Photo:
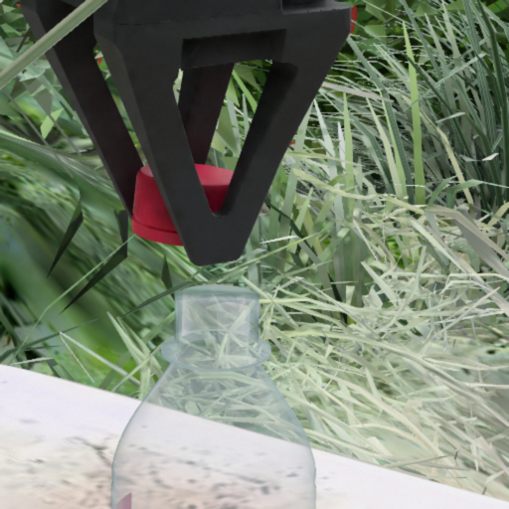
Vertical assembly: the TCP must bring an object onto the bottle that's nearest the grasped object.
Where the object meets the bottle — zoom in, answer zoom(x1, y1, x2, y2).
zoom(40, 140, 320, 420)
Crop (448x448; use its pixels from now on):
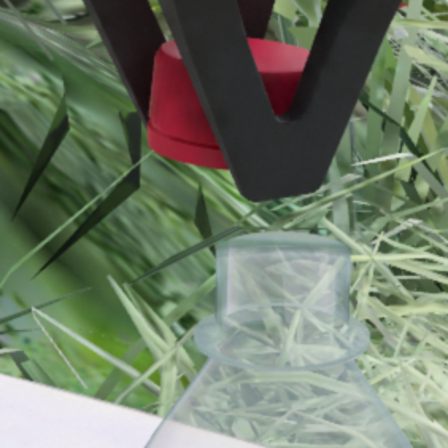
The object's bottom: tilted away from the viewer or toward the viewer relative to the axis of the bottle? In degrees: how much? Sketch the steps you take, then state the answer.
If it were straight, the object would be seen about 73° from end-on
It's seen about 76° from end-on
Its tail end leans 76 - 73 = 3° away from the viewer, so its bottom points toward the viewer
Answer: 3° toward
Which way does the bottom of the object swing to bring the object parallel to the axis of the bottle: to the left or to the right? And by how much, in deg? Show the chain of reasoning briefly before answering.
Bottom at (234, 149)
10 mm back along its center line: (239, 95)
If it were straight, that would be at (235, 96)
The difference has a component of 4.1 px to the right
At about 5.54 px/mm, that's 4.1 / 5.54 = 0.7 mm
Its tail end leans asin(0.7 / 10) = 4° that way, so its bottom points to the left
Answer: 4° right
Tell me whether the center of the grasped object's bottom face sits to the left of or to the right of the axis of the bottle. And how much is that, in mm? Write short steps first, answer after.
Bottom at (234, 149), bottle at (283, 252)
Gap along the axis ≈ 20.4 mm
Pushed straight on, it lands at (233, 255)
Its miss has a component of 50.0 px to the left
Scale that way ≈ 5.42 px/mm
Offset = 50.0 / 5.42 = 9.2 mm
Answer: 9.2 mm left
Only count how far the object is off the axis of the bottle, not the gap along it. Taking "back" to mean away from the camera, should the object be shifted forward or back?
back
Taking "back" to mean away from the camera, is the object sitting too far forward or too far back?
too far forward
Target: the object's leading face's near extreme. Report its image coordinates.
(233, 170)
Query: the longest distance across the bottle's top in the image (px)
135
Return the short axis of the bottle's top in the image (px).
44
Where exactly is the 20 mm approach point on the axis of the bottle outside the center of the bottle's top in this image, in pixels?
(285, 148)
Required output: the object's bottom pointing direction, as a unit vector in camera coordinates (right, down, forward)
[-0.10, 0.96, 0.25]
